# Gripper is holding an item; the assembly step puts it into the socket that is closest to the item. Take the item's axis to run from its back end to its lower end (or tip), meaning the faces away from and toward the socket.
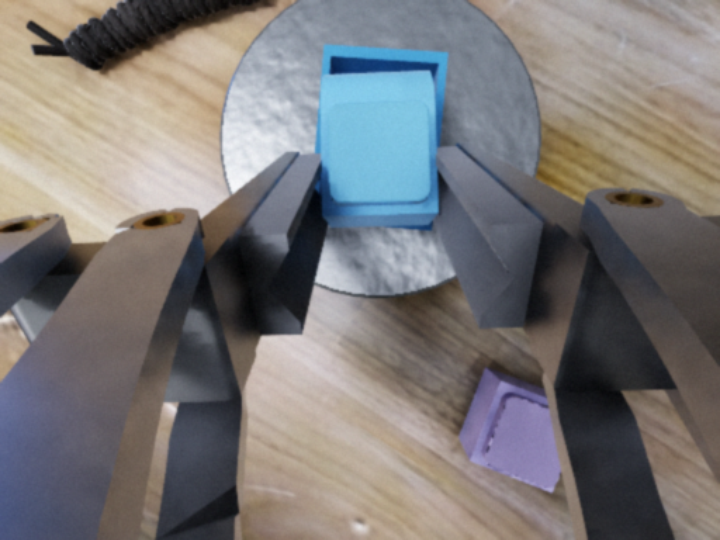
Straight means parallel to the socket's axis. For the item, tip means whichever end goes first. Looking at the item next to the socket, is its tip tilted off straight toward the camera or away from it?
Its tip is tilted off toward the camera.
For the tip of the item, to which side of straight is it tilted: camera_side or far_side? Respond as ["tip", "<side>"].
["tip", "camera_side"]
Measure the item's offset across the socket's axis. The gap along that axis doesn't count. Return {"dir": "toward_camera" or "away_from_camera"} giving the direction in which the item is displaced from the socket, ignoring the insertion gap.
{"dir": "toward_camera"}
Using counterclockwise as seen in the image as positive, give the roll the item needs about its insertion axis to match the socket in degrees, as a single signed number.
-6
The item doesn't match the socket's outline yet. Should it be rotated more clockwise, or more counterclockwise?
It should be rotated more clockwise.
